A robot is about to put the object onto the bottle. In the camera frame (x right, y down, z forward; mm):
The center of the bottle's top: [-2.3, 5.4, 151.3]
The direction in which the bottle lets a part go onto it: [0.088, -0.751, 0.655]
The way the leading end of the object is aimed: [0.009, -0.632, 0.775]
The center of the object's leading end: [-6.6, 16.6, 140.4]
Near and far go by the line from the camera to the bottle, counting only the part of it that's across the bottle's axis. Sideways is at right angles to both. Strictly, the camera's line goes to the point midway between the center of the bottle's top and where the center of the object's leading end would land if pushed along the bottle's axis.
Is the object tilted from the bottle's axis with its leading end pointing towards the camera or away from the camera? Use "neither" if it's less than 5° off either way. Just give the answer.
away
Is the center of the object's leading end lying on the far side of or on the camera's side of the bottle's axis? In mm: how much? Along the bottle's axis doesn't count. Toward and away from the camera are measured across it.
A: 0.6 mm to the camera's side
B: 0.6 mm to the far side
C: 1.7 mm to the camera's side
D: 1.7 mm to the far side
A
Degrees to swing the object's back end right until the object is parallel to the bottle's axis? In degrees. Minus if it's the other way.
-3
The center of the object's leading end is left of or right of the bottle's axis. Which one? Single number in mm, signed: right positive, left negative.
-2.9
